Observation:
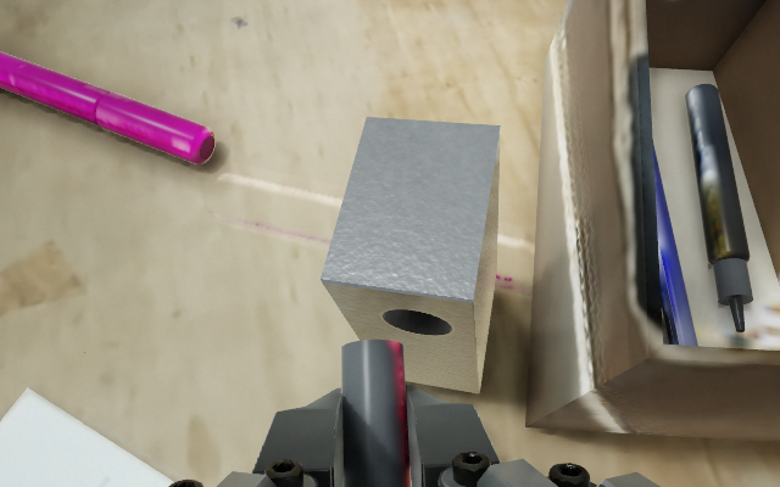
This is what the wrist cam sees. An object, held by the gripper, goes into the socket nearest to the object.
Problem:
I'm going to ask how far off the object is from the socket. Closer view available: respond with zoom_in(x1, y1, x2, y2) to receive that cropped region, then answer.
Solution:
zoom_in(240, 207, 520, 487)
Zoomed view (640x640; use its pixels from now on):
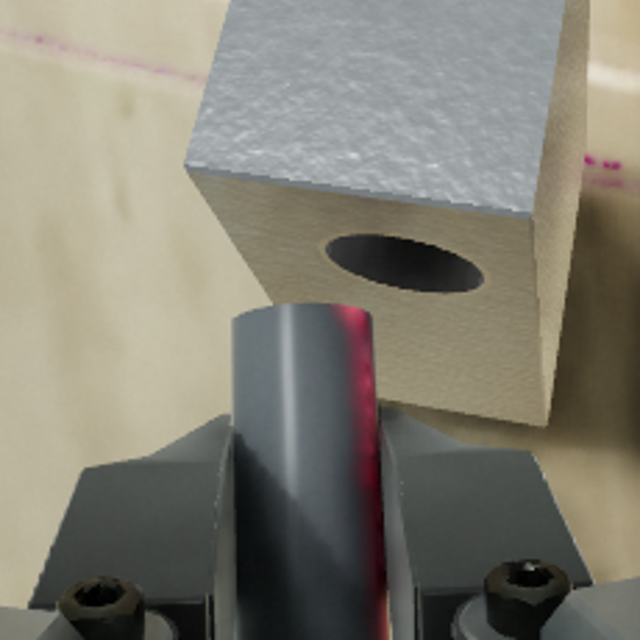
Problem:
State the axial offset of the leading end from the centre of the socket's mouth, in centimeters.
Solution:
0.94 cm
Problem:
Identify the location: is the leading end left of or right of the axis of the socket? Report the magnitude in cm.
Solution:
Left, 0.98 cm
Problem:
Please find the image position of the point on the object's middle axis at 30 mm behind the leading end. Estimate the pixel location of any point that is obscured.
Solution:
(311, 621)
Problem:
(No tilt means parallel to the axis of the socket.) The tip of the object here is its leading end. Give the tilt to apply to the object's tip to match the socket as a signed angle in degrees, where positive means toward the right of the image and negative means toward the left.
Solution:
+15°
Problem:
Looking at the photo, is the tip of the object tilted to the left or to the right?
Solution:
To the left.
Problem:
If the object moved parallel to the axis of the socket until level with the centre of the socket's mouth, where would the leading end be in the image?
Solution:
(320, 239)
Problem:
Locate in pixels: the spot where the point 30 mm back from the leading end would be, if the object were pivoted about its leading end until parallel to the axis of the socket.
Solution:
(234, 614)
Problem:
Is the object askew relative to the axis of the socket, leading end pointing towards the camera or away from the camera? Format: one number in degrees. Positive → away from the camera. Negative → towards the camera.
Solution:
-1
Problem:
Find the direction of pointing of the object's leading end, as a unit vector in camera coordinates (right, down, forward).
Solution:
[-0.04, -0.91, 0.41]
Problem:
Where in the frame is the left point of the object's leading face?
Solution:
(229, 323)
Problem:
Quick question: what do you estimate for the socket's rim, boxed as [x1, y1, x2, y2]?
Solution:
[325, 234, 484, 293]
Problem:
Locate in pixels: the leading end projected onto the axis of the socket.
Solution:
(388, 346)
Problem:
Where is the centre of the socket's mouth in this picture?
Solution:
(404, 265)
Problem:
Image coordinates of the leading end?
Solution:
(301, 321)
